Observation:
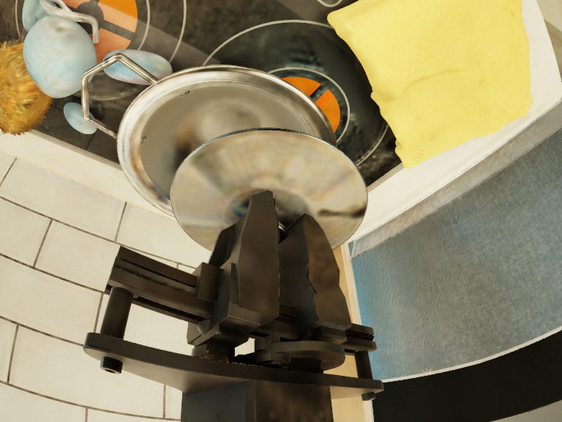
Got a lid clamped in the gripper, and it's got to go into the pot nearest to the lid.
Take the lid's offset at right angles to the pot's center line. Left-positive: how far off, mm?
-20 mm

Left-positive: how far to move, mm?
20 mm

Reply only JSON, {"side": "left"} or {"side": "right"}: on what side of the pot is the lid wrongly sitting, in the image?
{"side": "right"}

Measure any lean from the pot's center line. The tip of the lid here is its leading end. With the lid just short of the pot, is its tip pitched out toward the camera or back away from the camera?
Back away from the camera

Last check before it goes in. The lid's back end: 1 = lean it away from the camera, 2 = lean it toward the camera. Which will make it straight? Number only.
1

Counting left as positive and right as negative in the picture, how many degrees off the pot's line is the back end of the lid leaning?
3°

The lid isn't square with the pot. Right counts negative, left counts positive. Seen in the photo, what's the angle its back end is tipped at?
3°

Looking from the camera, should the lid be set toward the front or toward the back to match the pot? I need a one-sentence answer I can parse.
It should be set toward the front.

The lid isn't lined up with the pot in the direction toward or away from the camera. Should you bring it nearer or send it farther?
Nearer
